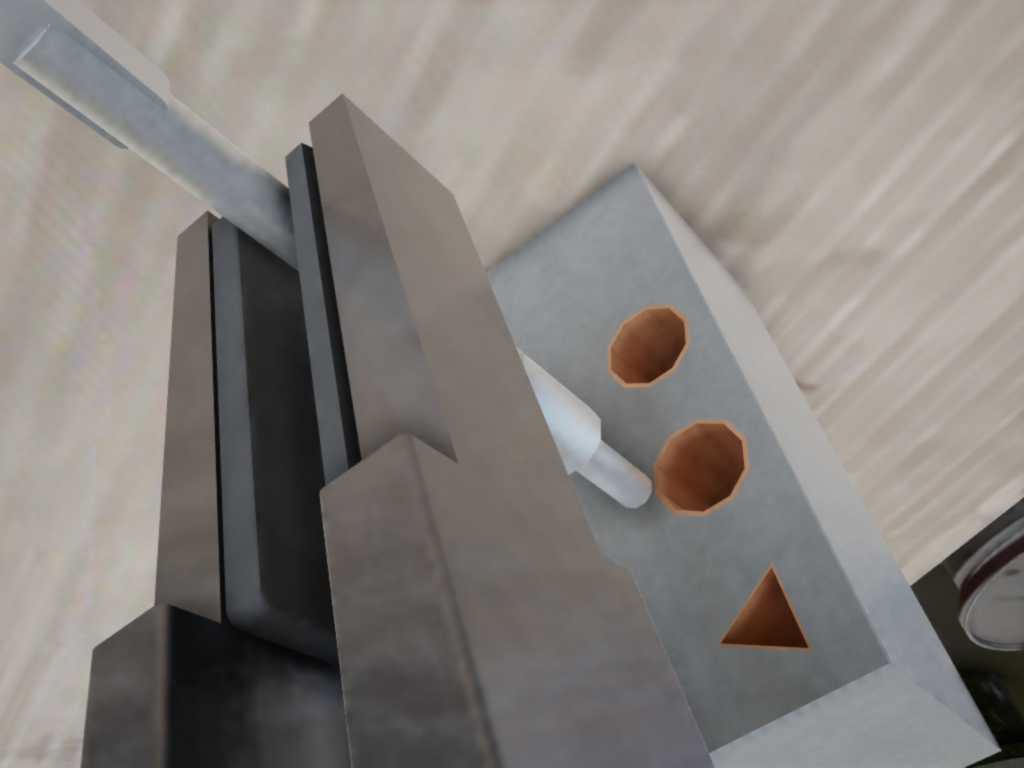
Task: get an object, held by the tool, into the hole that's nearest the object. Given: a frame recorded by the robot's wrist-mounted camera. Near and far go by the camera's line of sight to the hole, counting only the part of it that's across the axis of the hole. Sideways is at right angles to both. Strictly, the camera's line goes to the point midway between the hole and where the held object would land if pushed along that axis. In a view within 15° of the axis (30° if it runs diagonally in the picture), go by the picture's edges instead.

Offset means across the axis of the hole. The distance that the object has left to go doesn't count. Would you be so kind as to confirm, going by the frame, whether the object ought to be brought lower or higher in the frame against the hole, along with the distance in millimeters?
Higher, 8 mm

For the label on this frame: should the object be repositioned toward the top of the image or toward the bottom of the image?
Top

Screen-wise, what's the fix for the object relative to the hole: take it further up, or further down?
Take it further up on the screen.
